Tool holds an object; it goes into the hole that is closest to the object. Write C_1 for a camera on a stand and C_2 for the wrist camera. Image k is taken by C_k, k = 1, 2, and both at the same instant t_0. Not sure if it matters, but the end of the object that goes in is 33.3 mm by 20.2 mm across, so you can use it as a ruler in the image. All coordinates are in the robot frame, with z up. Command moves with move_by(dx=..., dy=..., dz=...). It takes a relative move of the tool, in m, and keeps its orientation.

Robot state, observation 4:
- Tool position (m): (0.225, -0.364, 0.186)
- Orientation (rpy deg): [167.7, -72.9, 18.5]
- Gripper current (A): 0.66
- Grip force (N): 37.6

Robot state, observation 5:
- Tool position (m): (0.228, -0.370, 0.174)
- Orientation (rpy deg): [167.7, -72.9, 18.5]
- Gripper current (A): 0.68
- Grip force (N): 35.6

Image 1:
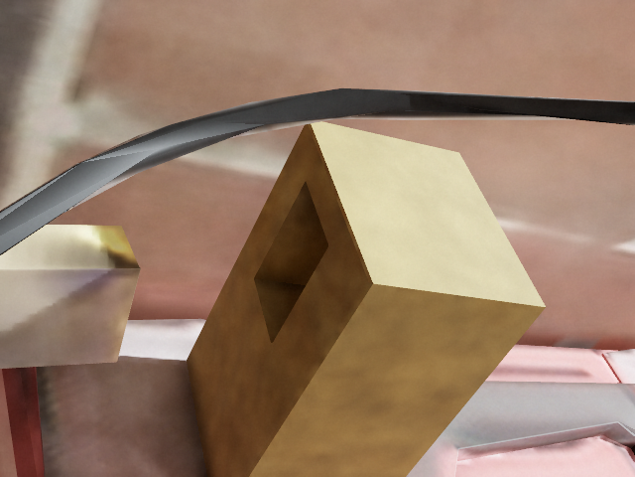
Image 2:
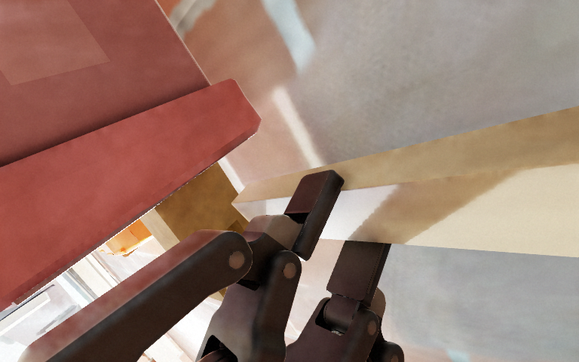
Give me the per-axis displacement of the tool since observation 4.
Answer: (0.003, -0.006, -0.012)

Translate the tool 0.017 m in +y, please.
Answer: move_by(dx=0.000, dy=0.017, dz=0.000)
